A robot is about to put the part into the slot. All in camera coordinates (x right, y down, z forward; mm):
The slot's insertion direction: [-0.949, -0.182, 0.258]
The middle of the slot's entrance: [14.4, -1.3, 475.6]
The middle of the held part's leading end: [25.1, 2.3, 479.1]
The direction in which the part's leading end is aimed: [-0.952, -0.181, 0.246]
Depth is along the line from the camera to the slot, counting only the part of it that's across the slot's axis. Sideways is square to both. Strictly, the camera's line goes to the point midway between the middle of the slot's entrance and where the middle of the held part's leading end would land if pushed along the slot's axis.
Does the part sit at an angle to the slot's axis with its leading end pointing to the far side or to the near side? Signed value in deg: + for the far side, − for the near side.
-1

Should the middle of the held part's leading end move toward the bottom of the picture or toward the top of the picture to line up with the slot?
up

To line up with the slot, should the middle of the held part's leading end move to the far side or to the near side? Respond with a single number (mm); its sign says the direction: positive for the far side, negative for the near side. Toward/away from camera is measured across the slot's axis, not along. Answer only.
-6.3
